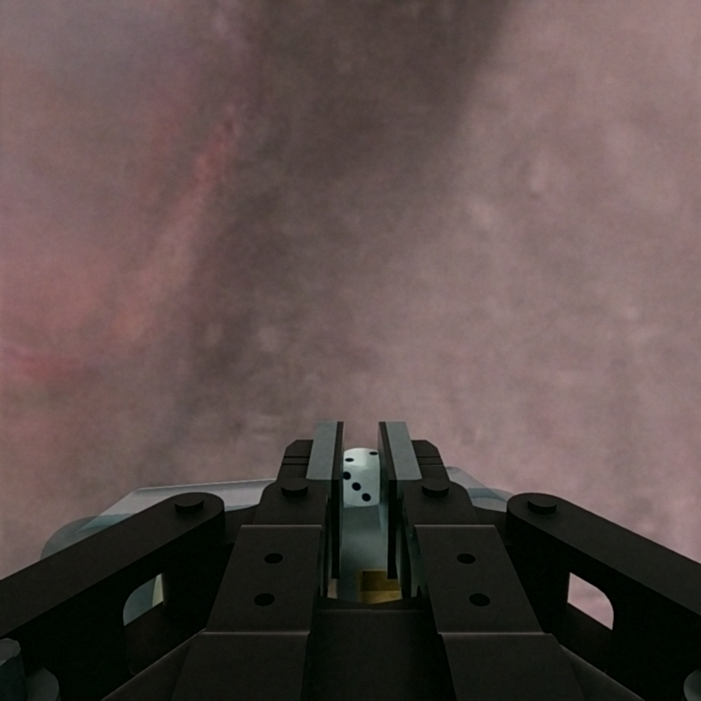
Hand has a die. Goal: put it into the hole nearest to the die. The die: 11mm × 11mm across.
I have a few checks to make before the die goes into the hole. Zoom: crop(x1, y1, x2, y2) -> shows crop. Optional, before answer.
crop(200, 430, 470, 700)
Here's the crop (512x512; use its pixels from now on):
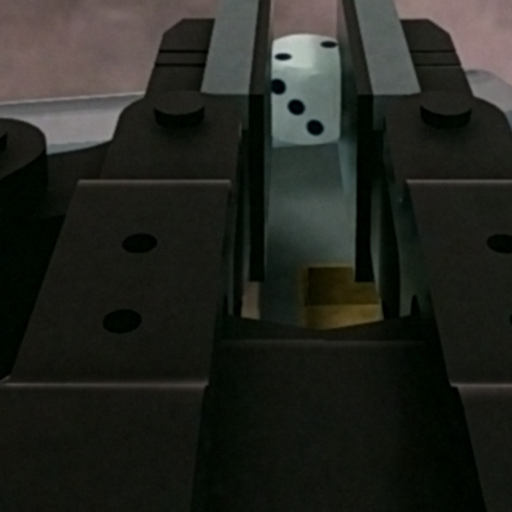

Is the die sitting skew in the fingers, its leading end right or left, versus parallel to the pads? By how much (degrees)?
0°

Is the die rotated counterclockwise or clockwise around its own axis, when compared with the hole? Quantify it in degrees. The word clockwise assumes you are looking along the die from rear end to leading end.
16° clockwise

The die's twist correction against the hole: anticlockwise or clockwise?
The twist correction is anticlockwise.

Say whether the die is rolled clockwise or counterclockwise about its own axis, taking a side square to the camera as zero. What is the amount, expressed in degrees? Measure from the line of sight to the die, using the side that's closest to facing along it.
13° clockwise

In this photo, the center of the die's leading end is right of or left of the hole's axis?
Left

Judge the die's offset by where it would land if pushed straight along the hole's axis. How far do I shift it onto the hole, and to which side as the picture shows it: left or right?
8.4 mm to the right

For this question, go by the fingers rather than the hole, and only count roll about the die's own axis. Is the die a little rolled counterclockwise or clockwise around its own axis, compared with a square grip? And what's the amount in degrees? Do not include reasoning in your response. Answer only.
14° clockwise

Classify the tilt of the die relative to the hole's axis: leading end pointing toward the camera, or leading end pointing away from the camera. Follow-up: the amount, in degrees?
0°

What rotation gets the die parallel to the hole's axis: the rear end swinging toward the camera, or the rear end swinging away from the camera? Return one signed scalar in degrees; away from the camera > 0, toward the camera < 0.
0

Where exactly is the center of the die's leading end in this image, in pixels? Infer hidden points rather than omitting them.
(306, 125)

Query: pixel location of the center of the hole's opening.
(363, 303)

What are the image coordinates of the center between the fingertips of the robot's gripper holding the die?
(306, 73)

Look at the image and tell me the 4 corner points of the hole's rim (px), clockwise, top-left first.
(301, 267), (414, 266), (431, 342), (307, 344)

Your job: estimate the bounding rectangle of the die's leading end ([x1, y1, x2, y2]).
[255, 101, 353, 150]

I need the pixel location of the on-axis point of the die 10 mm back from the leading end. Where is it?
(306, 57)

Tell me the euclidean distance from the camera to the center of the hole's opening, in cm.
17.8 cm

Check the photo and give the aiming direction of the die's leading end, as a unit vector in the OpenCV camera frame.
[0.00, 0.96, 0.27]

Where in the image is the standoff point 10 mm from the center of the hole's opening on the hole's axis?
(365, 241)

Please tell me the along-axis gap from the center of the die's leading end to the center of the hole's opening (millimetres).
27.8

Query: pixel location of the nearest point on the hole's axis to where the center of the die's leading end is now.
(368, 126)

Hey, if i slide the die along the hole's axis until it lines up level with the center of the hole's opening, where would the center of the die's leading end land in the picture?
(303, 302)
